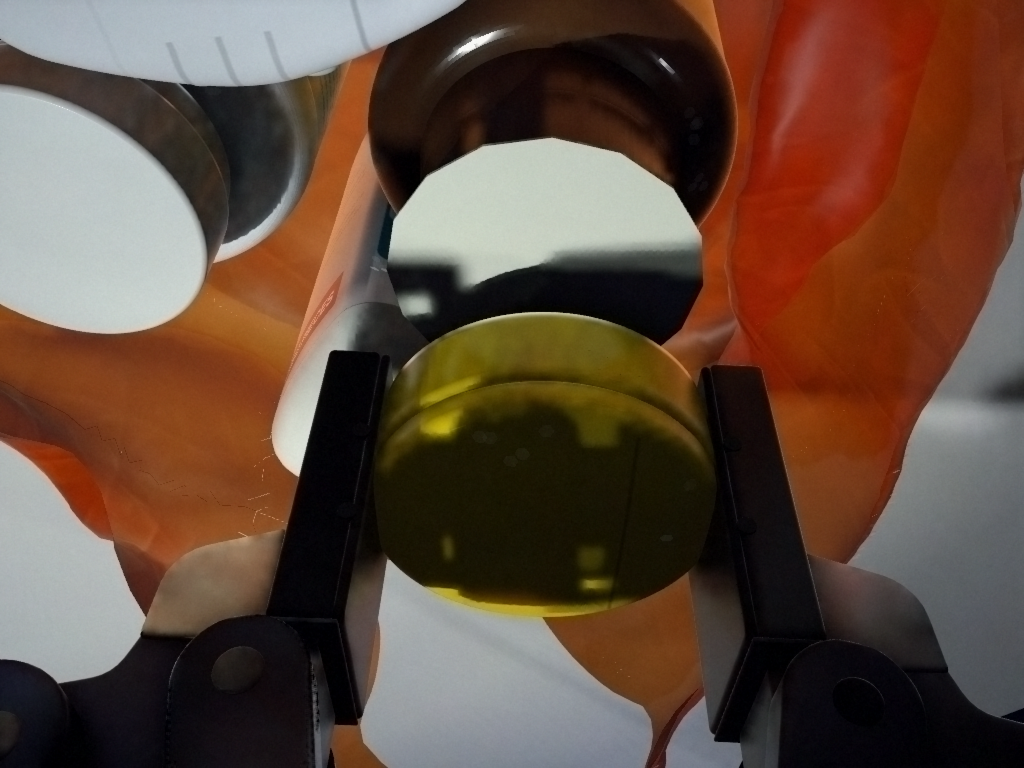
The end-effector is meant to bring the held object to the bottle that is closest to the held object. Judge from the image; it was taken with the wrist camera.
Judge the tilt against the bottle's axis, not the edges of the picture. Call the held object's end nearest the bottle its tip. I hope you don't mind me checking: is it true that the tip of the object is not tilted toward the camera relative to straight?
Yes
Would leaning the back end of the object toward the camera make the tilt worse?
Yes
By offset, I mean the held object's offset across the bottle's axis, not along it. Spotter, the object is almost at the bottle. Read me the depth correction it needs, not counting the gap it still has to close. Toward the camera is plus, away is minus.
+17.7 mm
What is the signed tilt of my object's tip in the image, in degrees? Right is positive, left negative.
-2°
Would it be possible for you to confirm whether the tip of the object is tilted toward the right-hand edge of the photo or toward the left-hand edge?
It is tilted toward the left-hand edge.
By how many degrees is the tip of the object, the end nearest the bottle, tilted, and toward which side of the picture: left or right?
2° to the left
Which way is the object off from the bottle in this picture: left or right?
right
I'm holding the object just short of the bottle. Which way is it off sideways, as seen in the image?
Right.
